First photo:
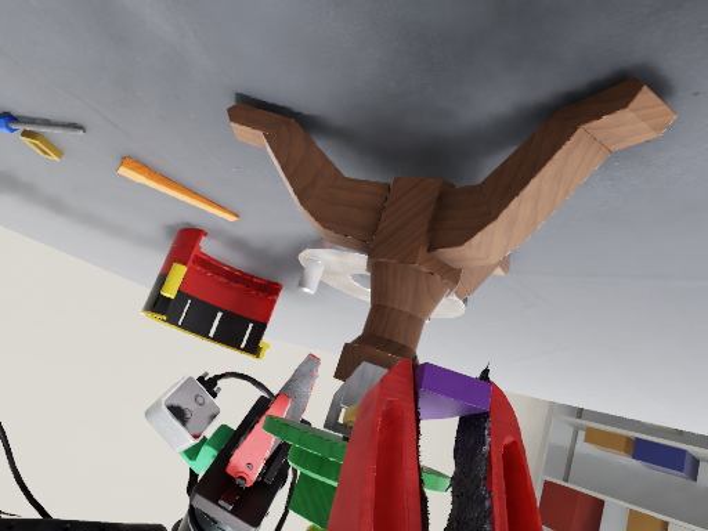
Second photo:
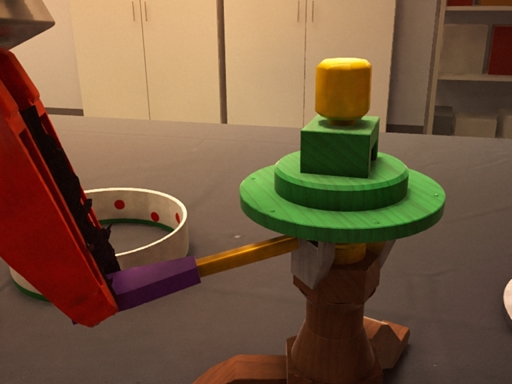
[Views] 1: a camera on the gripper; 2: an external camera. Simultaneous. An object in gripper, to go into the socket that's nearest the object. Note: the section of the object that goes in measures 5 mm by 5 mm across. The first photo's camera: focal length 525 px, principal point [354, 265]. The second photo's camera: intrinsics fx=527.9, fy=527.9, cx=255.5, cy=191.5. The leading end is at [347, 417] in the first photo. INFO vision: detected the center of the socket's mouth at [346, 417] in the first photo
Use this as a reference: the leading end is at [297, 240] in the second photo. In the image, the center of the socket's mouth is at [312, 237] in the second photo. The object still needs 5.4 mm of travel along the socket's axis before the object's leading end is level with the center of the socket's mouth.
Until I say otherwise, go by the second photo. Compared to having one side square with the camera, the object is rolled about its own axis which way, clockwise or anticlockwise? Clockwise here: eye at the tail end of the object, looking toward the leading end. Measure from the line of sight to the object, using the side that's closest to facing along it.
Clockwise
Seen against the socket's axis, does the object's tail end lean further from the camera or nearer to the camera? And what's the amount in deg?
Further, 18°
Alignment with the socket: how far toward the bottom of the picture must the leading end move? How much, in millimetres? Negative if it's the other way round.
0
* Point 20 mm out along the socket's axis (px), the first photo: [346, 417]
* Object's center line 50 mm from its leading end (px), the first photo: [409, 399]
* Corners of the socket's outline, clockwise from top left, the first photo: [341, 405], [357, 411], [351, 428], [335, 422]
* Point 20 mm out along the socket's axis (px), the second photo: [259, 250]
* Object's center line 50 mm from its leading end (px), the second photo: [148, 282]
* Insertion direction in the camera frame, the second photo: [0.88, -0.18, 0.44]
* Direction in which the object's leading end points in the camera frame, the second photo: [0.96, -0.25, 0.13]
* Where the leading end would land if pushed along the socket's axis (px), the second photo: [311, 237]
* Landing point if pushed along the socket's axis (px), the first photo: [347, 417]
